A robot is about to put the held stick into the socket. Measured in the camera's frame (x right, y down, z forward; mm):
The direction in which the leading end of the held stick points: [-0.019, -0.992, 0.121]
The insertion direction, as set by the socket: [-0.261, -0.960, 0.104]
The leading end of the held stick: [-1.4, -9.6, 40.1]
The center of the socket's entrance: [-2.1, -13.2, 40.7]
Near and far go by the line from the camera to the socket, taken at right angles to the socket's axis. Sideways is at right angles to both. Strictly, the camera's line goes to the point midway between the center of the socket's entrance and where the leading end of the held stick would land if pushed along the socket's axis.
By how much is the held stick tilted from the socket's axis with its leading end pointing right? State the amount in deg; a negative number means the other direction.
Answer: 14
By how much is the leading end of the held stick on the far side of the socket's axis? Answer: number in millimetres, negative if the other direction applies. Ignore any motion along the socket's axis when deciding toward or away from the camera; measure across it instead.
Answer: -0.2
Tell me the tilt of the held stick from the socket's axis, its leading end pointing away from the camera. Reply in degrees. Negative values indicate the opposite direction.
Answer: 2
